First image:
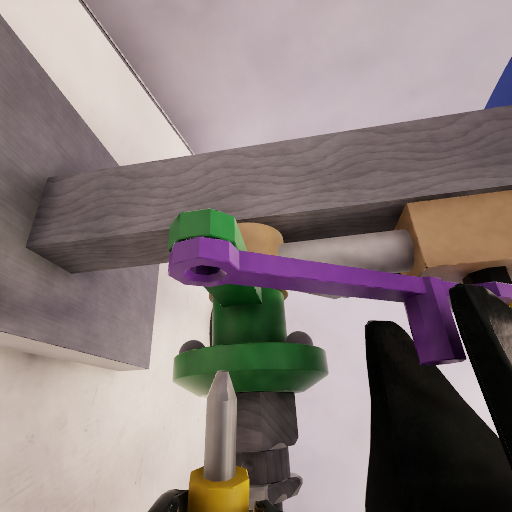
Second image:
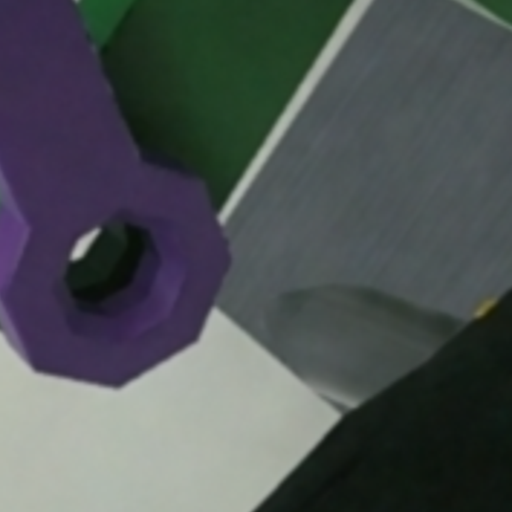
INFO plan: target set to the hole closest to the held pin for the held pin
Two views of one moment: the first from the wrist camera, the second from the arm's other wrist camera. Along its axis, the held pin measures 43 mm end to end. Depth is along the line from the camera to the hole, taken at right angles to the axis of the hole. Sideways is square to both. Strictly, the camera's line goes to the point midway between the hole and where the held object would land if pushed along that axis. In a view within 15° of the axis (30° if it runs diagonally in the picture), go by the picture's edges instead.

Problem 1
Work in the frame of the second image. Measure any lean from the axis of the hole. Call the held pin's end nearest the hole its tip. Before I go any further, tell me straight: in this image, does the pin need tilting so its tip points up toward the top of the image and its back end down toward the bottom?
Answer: Yes
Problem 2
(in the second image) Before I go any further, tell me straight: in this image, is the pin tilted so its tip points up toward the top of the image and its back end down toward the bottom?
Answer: No
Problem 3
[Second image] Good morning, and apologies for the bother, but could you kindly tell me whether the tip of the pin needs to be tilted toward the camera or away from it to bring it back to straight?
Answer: Away
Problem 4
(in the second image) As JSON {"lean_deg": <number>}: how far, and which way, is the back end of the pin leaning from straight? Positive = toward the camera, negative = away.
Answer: {"lean_deg": -3}
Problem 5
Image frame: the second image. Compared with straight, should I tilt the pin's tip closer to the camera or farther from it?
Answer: Farther from the camera.
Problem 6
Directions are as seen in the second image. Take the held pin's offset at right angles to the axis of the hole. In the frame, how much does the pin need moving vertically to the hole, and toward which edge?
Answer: 5 mm, toward the bottom edge
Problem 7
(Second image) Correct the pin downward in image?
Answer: Yes
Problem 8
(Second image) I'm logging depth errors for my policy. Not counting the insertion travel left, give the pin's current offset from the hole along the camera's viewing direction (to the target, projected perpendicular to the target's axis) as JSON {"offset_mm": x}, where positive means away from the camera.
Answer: {"offset_mm": -4}
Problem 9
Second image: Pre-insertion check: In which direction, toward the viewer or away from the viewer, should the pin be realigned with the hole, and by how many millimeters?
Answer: Away from the viewer, 4 mm
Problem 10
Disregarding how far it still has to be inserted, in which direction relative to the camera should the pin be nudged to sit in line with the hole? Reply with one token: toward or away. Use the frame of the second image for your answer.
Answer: away
